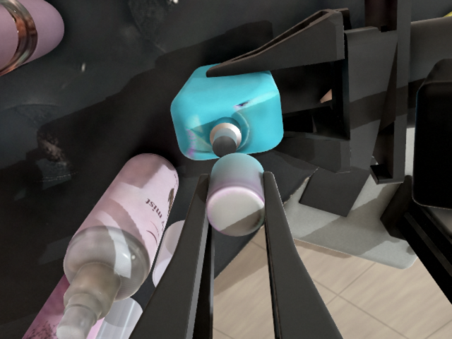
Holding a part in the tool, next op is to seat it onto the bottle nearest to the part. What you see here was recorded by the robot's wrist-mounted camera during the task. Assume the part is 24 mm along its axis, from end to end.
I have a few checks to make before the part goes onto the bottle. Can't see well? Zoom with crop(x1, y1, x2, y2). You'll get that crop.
crop(170, 120, 290, 240)
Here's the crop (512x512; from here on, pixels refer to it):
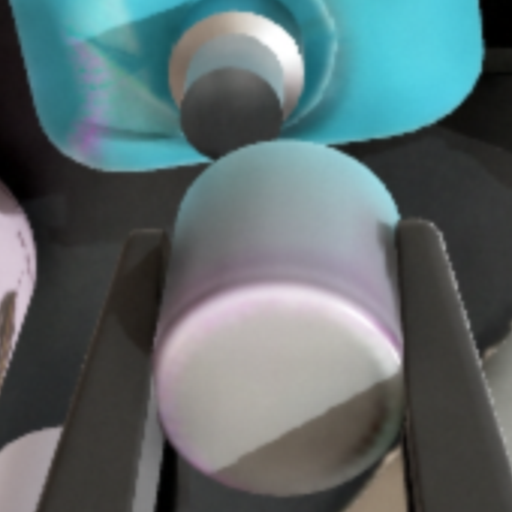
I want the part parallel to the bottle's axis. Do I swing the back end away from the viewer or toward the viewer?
toward
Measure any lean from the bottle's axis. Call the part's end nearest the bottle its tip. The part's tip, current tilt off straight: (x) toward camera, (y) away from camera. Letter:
x
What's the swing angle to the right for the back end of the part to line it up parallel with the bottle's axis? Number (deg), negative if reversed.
1.2
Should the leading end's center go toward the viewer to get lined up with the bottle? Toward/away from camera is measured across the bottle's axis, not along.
yes
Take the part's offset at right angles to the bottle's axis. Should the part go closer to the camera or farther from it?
Closer
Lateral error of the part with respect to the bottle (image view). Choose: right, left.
Right
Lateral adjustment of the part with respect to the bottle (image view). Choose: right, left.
Left
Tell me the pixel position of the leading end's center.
(288, 241)
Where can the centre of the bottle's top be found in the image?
(231, 116)
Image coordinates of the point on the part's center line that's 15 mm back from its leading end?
(282, 332)
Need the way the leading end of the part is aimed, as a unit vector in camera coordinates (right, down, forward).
[0.06, -0.50, 0.87]
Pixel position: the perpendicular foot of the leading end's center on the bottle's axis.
(227, 152)
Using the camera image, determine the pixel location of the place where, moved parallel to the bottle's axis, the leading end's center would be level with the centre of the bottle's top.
(288, 201)
